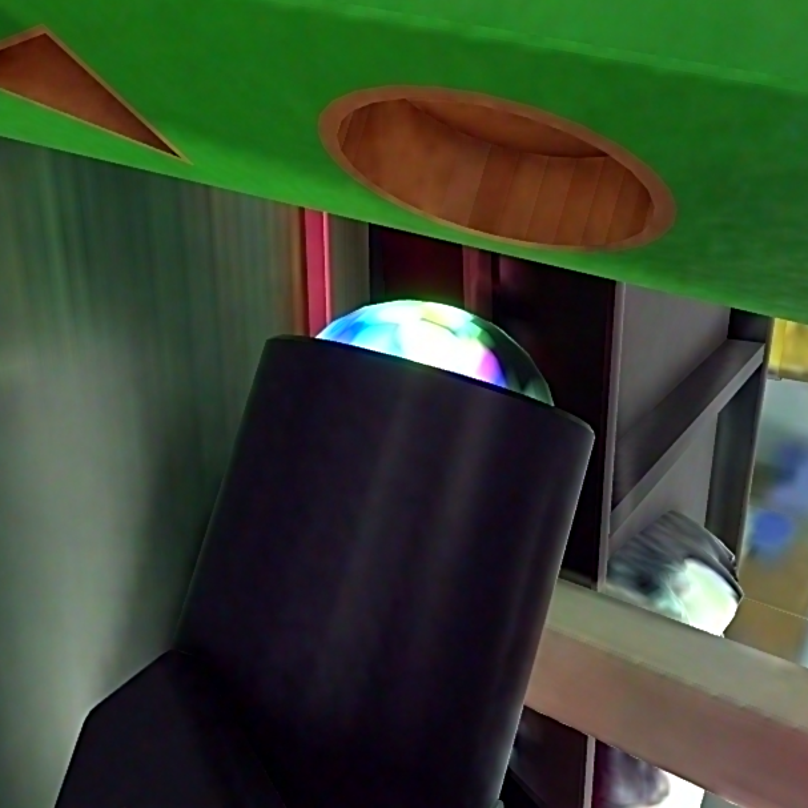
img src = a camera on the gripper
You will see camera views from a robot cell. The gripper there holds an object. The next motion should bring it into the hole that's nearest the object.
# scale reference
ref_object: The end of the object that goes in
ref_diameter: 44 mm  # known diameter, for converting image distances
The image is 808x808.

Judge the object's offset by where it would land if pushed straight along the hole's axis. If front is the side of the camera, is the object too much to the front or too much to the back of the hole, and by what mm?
Too much to the front, 5.7 mm.

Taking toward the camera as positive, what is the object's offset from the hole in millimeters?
5.7 mm
